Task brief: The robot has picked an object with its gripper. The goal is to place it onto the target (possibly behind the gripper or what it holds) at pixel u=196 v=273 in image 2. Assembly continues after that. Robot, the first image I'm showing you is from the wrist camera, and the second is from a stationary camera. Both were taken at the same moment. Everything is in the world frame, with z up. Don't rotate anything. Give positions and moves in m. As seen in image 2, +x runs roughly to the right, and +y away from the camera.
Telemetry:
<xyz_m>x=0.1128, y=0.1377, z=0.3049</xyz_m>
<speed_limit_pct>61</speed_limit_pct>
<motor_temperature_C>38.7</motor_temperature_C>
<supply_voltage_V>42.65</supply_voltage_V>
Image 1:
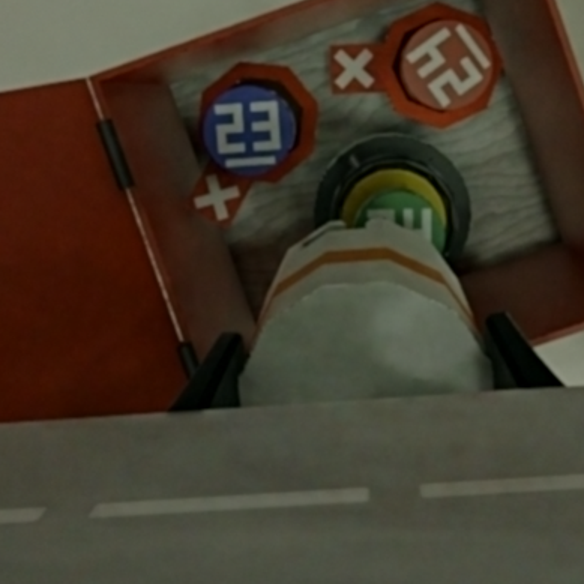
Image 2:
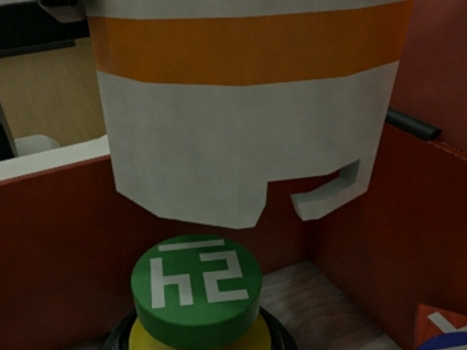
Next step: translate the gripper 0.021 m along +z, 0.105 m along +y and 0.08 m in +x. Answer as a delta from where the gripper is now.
x=0.0800, y=0.1050, z=0.0210
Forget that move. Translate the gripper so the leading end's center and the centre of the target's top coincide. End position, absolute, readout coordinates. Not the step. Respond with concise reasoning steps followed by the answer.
Now at x=0.1128, y=0.1377, z=0.3049
Move by x=-0.0114, y=-0.0206, z=-0.0190
x: 0.1128 - 0.0114 = 0.1014
y: 0.1377 - 0.0206 = 0.1171
z: 0.3049 - 0.0190 = 0.2859
Answer: x=0.1014, y=0.1171, z=0.2859
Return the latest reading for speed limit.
61%
